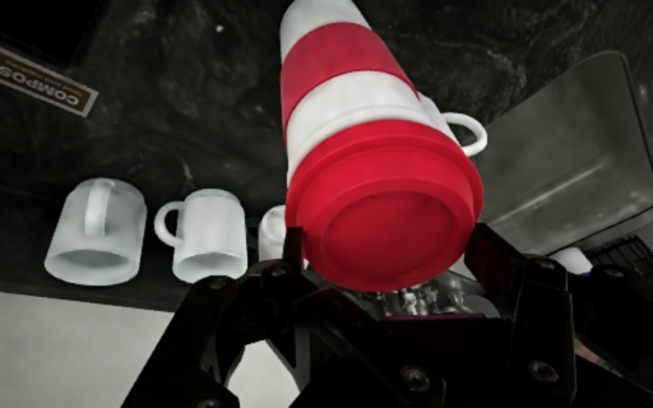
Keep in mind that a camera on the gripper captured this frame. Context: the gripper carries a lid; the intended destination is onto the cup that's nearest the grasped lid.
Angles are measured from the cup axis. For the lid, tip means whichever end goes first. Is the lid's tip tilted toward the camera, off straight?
No.
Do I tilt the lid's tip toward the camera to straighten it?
Yes.
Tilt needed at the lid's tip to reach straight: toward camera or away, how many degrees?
Toward, 13.6°
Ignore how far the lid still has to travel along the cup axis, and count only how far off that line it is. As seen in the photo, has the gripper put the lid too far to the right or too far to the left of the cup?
It has put it too far to the right.
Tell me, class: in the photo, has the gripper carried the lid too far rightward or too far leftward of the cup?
It has carried it too far rightward.
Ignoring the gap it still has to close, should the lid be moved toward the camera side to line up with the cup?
No
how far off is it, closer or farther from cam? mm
closer, 2.1 mm
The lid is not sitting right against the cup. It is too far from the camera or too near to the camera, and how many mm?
Too near to the camera, by 2.1 mm.
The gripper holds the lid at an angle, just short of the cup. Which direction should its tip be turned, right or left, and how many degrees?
Left, 3.5 degrees
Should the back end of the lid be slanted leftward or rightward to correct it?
It should be slanted rightward.
